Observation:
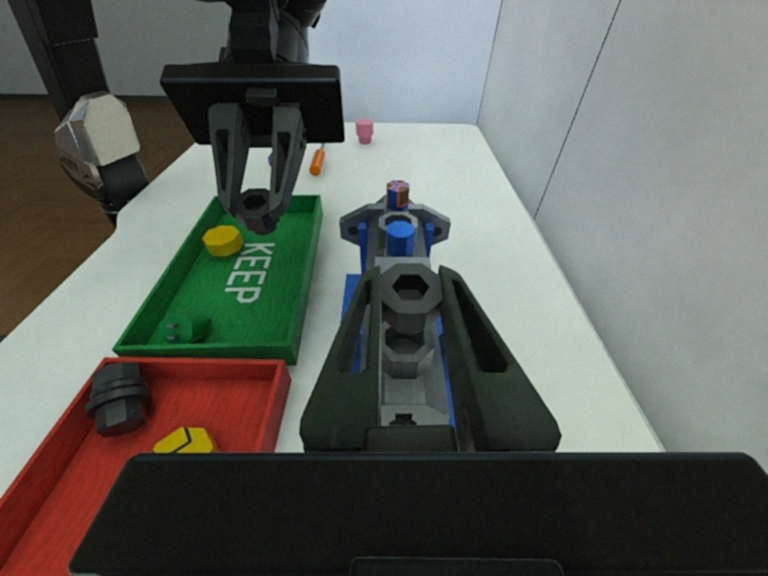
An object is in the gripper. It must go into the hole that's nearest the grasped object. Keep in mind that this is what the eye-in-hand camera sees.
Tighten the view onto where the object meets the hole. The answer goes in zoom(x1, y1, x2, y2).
zoom(330, 280, 440, 390)
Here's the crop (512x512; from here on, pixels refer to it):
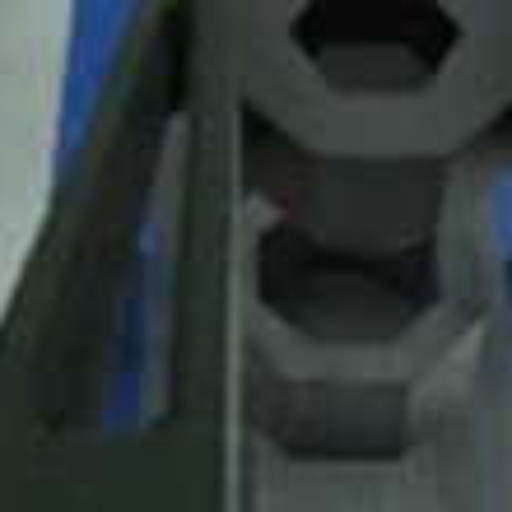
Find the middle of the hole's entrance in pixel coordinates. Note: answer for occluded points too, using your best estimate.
(347, 267)
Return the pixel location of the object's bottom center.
(360, 177)
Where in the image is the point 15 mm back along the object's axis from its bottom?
(370, 76)
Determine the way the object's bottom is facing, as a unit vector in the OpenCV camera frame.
[0.00, 0.64, 0.77]
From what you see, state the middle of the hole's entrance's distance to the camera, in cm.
14.8 cm
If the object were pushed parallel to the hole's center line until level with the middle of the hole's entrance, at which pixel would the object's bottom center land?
(352, 265)
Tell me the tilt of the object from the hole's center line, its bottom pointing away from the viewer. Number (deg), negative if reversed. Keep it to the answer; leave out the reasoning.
5
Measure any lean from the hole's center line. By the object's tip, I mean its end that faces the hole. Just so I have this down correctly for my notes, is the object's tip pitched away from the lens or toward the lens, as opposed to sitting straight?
Away
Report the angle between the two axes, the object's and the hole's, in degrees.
5°
